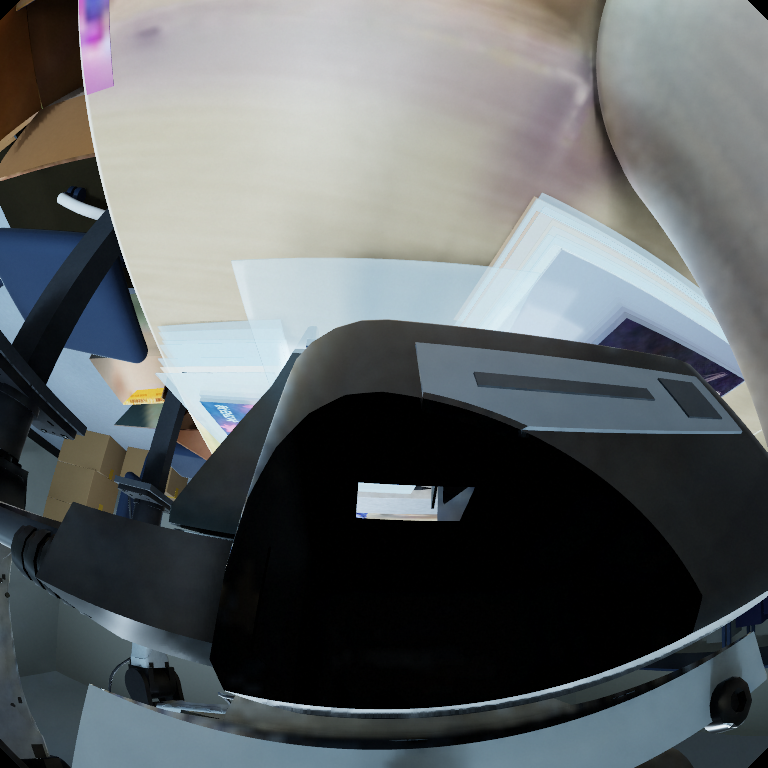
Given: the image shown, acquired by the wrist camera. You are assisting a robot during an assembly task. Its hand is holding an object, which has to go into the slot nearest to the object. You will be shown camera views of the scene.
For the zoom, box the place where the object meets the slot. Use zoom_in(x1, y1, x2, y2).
zoom_in(140, 180, 520, 560)
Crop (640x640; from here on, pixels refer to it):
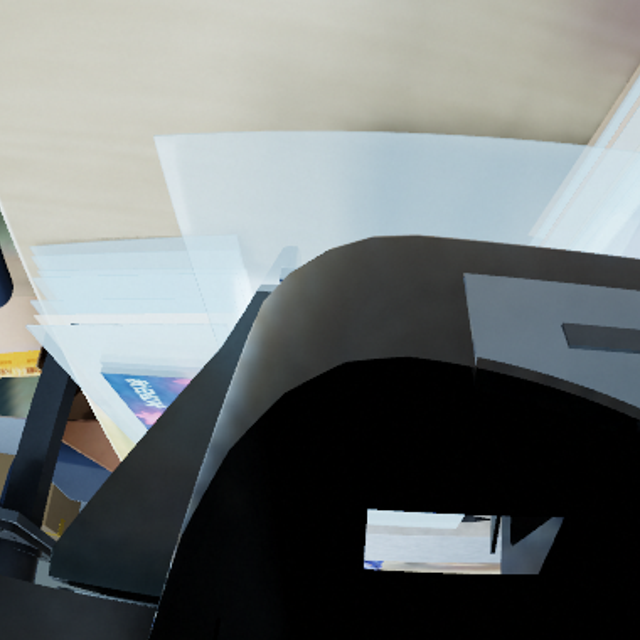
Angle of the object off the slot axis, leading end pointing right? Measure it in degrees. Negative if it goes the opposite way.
-3.9
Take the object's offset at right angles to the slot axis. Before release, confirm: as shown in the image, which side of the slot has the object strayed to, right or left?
Left
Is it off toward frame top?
No
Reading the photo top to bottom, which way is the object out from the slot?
Toward the bottom
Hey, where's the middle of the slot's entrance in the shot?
(413, 517)
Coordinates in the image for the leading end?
(370, 524)
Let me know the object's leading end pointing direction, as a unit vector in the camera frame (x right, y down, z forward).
[-0.09, 0.53, 0.84]
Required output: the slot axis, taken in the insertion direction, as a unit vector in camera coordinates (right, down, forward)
[-0.02, 0.53, 0.85]
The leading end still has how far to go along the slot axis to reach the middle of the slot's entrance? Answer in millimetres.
Unclear from this far: probably 18 to 49 mm. A closer look would help.
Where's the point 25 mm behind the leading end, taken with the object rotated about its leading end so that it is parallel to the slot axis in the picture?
(367, 508)
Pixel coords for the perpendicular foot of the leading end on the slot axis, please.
(415, 500)
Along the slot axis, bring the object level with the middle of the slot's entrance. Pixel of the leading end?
(372, 539)
